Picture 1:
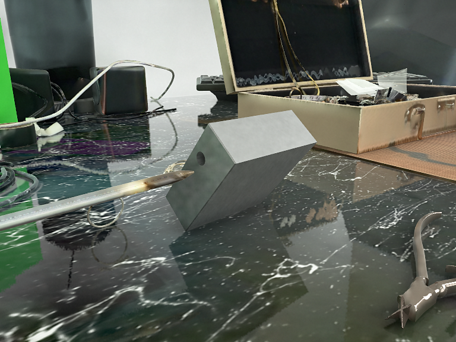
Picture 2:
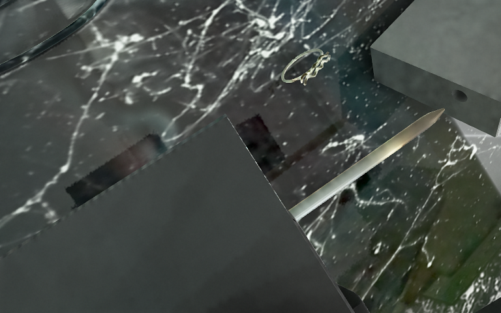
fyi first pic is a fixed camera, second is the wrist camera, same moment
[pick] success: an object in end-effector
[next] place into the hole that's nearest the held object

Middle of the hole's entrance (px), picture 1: [200, 158]
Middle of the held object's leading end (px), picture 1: [193, 171]
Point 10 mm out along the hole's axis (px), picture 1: [182, 162]
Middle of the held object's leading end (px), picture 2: [443, 109]
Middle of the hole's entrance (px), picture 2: [459, 95]
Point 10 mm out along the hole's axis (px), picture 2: [443, 114]
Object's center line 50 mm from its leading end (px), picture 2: [342, 181]
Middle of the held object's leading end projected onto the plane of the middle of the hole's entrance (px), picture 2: [452, 99]
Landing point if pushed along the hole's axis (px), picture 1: [203, 169]

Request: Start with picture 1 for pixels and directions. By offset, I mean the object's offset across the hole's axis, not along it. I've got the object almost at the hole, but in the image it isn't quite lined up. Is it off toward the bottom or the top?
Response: bottom

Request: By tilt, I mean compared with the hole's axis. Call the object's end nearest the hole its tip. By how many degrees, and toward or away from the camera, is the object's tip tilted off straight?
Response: 12 degrees, toward the camera.

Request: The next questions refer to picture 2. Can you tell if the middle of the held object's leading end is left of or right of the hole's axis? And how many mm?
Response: Left, 1.1 mm

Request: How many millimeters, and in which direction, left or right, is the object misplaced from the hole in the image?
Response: 1.1 mm, left

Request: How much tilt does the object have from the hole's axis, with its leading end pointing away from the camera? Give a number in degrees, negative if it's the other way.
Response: 2

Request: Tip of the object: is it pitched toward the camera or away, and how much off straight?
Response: Away, 2°
